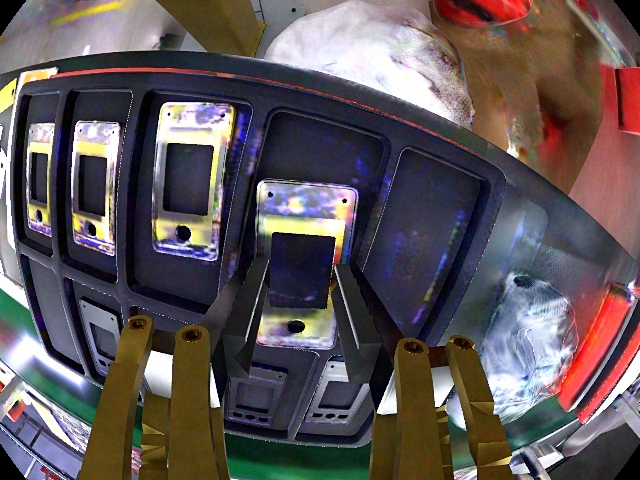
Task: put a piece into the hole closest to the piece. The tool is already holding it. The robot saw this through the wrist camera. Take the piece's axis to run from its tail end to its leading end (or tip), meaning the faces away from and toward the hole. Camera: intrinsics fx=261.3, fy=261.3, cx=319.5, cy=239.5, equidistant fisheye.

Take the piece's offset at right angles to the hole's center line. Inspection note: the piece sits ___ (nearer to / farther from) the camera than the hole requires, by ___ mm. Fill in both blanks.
Farther from, 14.2 mm
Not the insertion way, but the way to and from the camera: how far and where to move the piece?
14.2 mm closer to the camera
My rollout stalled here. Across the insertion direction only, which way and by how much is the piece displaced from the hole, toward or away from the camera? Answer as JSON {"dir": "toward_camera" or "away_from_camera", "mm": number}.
{"dir": "away_from_camera", "mm": 14.2}
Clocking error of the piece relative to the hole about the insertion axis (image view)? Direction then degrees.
CCW 9 deg
